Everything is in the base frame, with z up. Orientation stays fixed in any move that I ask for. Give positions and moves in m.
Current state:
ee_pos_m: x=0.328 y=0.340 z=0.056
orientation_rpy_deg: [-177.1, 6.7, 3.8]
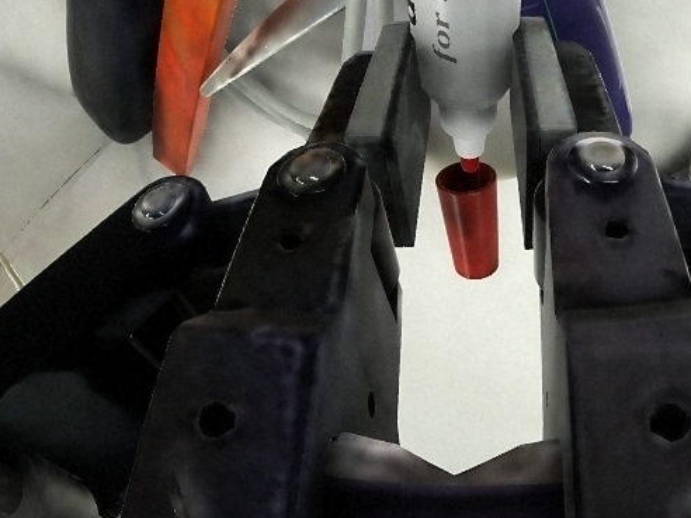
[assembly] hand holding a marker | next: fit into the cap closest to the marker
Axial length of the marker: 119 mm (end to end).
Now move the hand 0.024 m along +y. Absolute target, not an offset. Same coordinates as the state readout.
x=0.328 y=0.364 z=0.056
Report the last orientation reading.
[-177.1, 6.7, 3.8]
